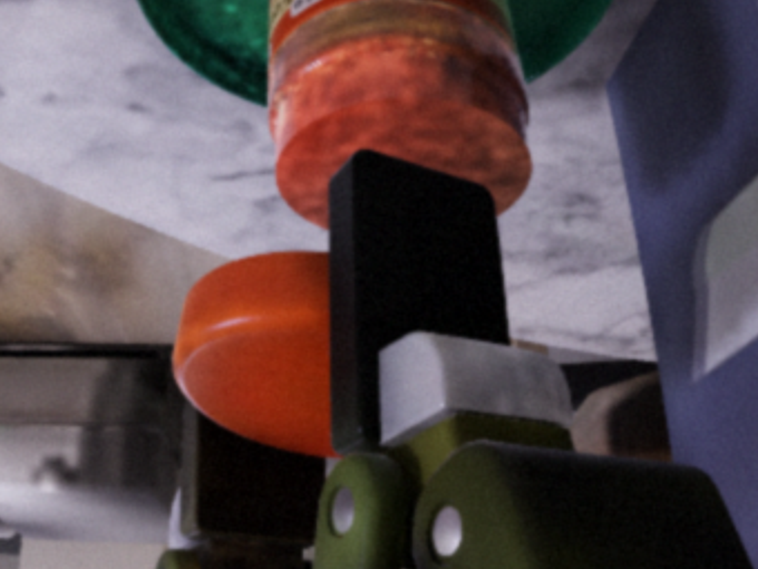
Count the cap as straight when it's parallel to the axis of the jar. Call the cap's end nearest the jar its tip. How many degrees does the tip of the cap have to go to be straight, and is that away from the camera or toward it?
5°, toward the camera

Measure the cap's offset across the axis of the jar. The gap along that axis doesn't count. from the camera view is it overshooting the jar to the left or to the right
to the left

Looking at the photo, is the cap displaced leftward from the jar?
Yes

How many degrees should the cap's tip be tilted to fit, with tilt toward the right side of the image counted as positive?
-7°

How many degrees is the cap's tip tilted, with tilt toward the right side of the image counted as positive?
7°
